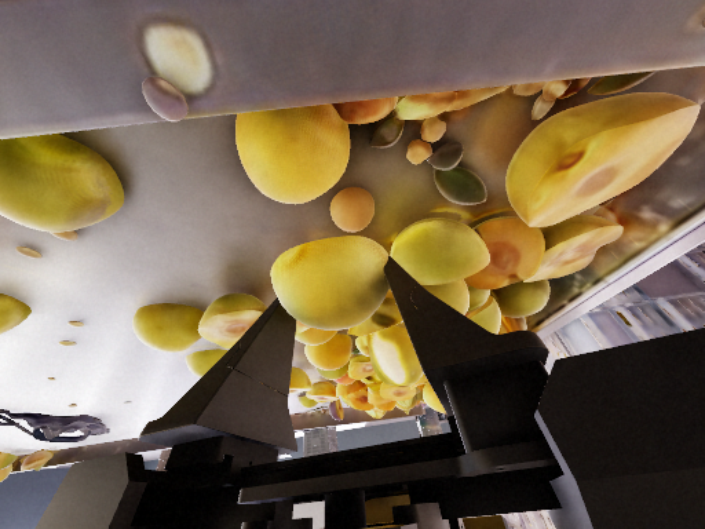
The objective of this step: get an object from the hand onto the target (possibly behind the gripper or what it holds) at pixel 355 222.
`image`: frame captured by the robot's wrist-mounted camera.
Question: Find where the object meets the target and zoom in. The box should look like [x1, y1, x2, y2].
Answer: [250, 200, 440, 390]
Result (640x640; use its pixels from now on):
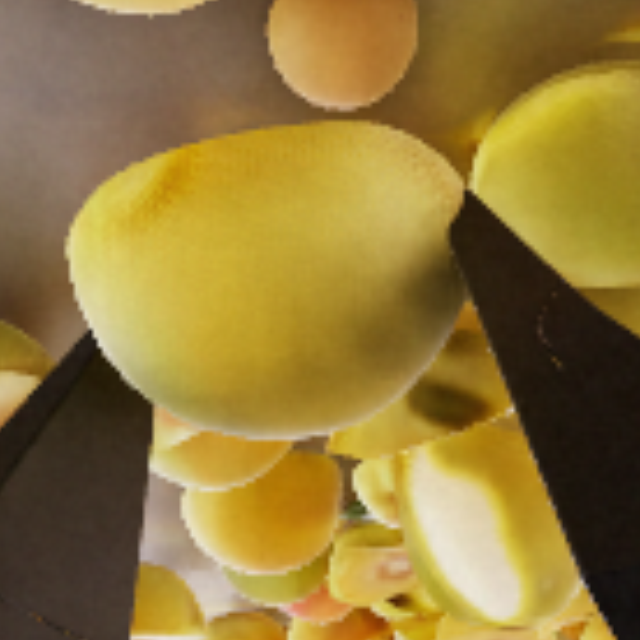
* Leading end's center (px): [273, 244]
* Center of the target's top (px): [352, 77]
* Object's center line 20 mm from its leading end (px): [285, 352]
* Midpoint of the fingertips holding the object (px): [288, 264]
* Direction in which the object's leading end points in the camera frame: [-0.14, -0.79, 0.60]
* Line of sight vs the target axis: 44.1 degrees
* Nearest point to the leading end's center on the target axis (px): [382, 233]
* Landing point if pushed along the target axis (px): [258, 84]
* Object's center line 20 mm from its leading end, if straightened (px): [284, 353]
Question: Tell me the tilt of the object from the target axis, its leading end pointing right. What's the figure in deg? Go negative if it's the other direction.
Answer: -0.7
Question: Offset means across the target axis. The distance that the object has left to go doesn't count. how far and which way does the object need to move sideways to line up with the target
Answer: 18 mm right
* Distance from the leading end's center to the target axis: 18 mm
